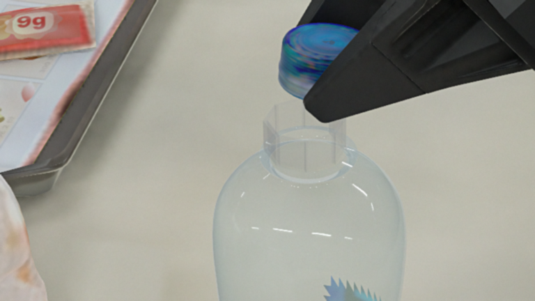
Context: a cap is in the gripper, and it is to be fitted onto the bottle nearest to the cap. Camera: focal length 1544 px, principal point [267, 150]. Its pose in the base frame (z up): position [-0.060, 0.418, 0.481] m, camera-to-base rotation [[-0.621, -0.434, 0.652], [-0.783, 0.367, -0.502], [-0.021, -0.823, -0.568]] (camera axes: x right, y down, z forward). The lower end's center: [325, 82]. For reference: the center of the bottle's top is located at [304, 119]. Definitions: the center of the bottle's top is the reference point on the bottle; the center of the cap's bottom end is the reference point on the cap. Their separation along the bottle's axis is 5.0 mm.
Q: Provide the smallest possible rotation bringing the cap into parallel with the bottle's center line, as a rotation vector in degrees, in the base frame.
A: [-7, 0, 0]
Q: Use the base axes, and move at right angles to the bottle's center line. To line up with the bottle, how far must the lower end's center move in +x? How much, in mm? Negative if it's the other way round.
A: -7
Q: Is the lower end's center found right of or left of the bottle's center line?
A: Right
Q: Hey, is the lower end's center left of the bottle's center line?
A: No
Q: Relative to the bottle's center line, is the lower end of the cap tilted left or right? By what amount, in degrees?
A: 5° left
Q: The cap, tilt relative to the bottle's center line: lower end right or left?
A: Left
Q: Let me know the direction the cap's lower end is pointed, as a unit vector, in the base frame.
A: [0.00, 0.13, -0.99]
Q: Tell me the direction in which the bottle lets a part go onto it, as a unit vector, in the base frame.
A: [0.00, 0.00, -1.00]
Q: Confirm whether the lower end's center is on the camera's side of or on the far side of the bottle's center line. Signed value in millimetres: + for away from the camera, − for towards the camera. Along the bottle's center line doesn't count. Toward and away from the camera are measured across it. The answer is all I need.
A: 15
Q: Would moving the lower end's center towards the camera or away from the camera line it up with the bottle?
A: Towards
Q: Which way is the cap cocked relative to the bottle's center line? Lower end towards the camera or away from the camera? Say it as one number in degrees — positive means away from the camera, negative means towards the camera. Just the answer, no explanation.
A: -5
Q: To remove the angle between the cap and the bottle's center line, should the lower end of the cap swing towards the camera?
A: No
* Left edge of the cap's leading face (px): [277, 78]
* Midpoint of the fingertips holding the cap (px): [304, 92]
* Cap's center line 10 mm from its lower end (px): [328, 56]
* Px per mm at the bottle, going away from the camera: 1.7
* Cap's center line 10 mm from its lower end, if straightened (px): [325, 57]
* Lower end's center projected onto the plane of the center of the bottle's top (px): [325, 95]
